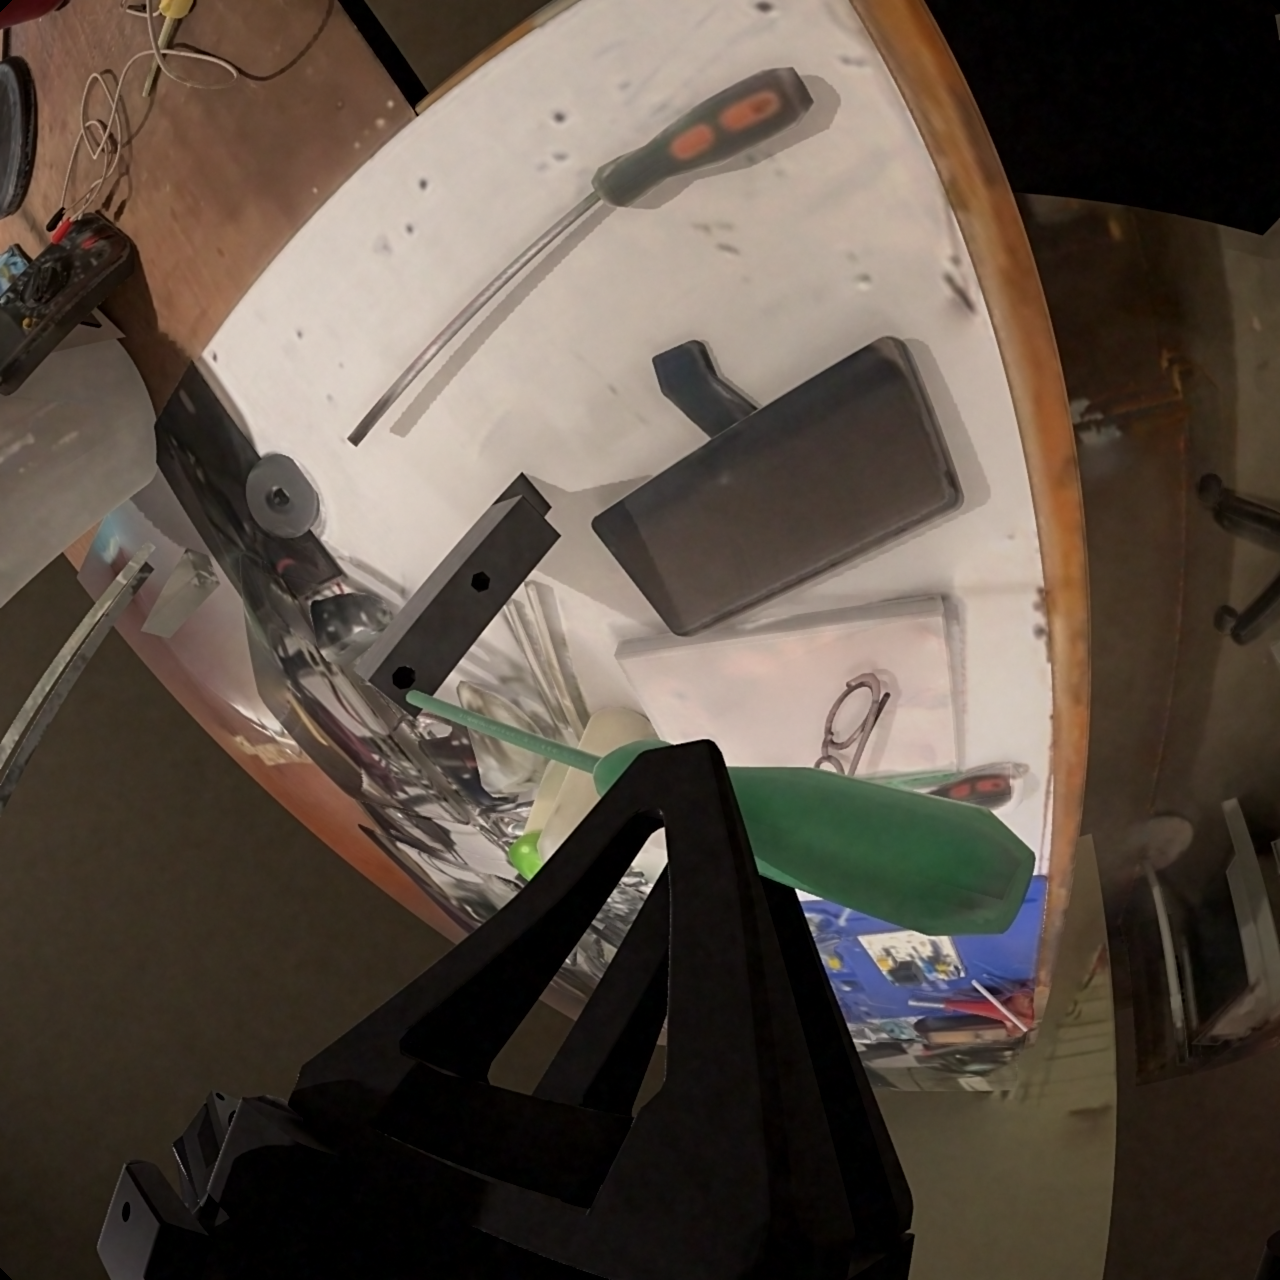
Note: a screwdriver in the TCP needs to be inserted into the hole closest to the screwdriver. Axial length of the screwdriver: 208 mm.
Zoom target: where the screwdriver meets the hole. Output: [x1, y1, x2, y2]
[350, 640, 450, 740]
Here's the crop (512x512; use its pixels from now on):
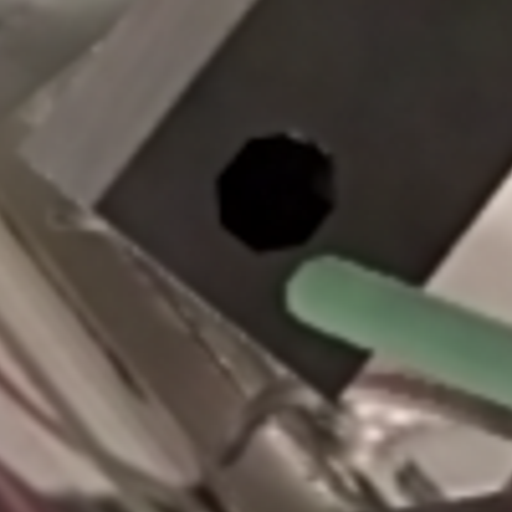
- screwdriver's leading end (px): (317, 288)
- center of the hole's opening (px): (277, 190)
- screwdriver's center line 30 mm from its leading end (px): (470, 351)
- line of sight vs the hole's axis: 15 degrees
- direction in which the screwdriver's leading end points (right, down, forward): [-0.65, -0.06, 0.75]
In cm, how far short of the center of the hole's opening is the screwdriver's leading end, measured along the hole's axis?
Hard to tell from nearly end-on: probably 0.40 to 3.00 cm. A side view would help.
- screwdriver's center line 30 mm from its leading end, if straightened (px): (423, 356)
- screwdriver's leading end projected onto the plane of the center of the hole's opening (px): (275, 260)
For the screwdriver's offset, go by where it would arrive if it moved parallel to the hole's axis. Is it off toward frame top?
No
